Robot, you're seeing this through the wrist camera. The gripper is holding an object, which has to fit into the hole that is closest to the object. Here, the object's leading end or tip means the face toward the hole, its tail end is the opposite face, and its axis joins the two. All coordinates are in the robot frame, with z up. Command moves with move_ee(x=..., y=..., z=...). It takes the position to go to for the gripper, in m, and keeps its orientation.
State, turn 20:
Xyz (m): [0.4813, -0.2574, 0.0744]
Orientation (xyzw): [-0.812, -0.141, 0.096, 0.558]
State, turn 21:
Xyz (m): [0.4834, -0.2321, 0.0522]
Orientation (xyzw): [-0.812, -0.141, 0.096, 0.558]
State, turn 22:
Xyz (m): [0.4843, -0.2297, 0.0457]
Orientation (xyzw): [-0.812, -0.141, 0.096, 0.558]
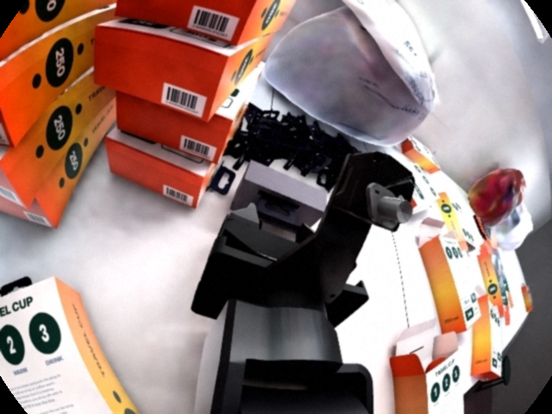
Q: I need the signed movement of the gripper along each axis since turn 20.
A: [0.0030, 0.0277, -0.0287]
